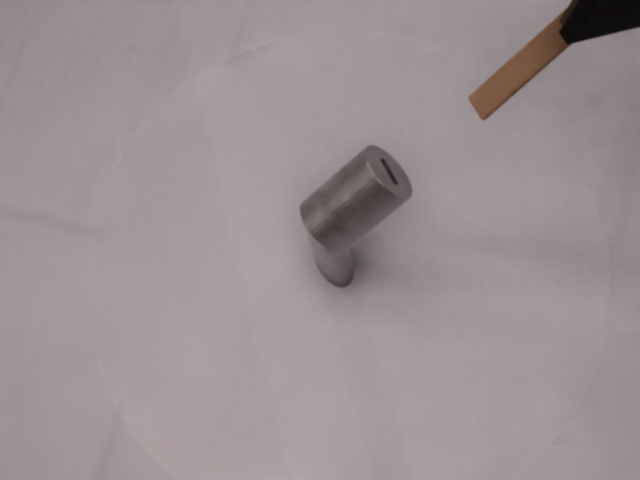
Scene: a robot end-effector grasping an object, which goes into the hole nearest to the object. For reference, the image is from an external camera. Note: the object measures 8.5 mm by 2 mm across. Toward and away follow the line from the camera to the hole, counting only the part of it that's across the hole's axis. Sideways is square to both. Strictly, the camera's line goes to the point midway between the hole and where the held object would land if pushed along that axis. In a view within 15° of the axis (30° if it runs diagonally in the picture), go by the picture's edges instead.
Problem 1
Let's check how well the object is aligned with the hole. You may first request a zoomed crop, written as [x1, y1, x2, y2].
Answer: [350, 0, 580, 230]
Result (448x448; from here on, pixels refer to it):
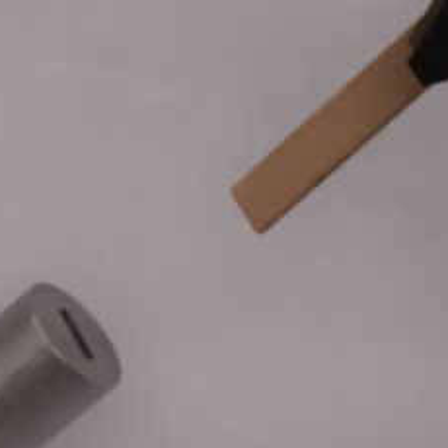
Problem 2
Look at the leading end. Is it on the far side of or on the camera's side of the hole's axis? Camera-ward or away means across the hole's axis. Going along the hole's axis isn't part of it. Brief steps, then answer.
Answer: Leading end at (244, 213), hole at (76, 334)
Gap along the axis ≈ 29.5 mm
Pushed straight in, it lands at (94, 338)
Its miss has a component of 11.2 px away from the camera
Scale that way ≈ 2.57 px/mm
Offset = 11.2 / 2.57 = 4.4 mm
So: Far side
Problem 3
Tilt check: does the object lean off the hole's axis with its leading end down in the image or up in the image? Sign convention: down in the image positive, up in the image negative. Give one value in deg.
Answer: 2
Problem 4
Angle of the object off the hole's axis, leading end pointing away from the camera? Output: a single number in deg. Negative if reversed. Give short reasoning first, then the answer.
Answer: If it were straight, the object would be seen about 72° from end-on
It's seen about 70° from end-on
Its back end leans 72 - 70 = 2° towards the camera, so its leading end points away from the camera
So: 2
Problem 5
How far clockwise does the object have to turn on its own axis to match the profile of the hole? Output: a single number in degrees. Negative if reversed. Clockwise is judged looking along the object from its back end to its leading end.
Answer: 2
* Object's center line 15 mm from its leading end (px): (321, 145)
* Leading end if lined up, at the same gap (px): (226, 207)
